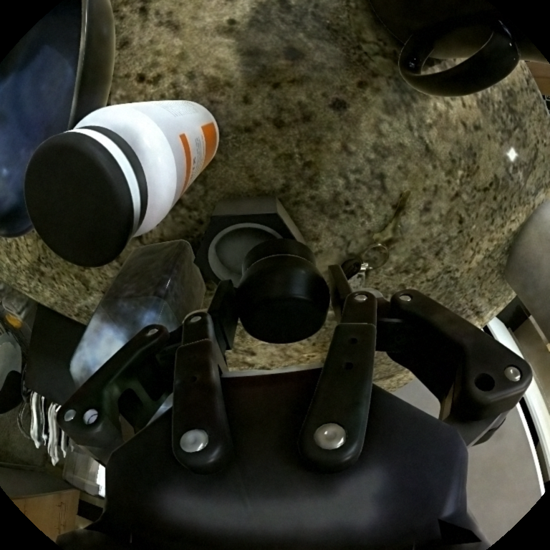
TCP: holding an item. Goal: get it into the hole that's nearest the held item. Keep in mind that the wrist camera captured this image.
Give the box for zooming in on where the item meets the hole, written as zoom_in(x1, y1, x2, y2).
zoom_in(190, 160, 400, 370)
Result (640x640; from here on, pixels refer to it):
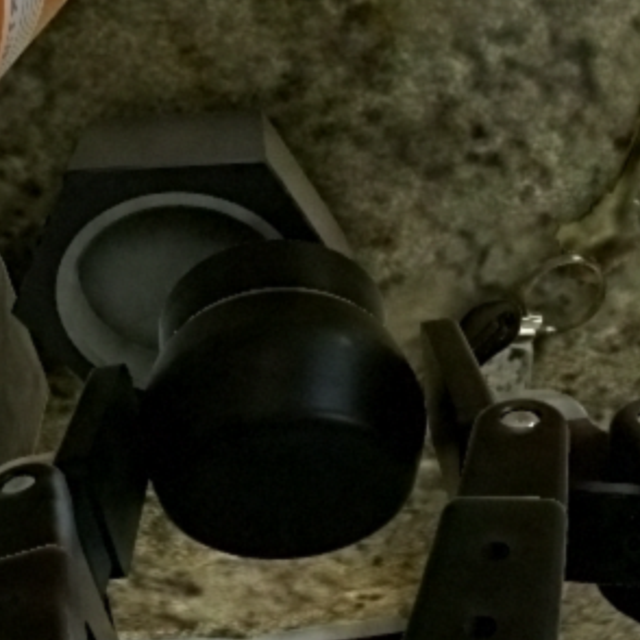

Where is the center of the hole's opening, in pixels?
(180,304)

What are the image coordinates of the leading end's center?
(273,331)

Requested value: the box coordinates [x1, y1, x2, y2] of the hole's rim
[68, 205, 294, 387]

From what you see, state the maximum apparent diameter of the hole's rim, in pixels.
226 px

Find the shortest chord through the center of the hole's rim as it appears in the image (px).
181 px

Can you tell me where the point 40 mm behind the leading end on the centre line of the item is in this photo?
(288,490)

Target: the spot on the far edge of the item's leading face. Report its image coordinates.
(268,407)

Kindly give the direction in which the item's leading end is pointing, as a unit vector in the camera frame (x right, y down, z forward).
[-0.05, -0.69, 0.72]

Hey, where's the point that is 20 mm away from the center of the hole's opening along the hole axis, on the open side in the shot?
(175,366)

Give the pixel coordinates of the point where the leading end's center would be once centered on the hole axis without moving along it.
(178,328)

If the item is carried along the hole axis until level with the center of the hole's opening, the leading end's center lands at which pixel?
(271,307)

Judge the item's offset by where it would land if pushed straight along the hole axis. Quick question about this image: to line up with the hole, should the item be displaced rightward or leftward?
It should be displaced leftward.

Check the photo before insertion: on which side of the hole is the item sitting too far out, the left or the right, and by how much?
The right, 19.8 mm

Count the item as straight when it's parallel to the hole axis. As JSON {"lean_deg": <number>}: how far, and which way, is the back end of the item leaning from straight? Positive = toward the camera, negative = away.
{"lean_deg": -4}

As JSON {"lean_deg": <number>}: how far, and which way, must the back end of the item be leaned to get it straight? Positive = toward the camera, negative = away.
{"lean_deg": 4}

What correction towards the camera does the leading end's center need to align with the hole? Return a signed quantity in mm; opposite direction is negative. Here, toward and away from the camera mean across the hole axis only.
+0.7

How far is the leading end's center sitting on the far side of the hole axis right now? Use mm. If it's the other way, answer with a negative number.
+0.7

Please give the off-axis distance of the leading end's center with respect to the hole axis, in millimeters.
19.8 mm
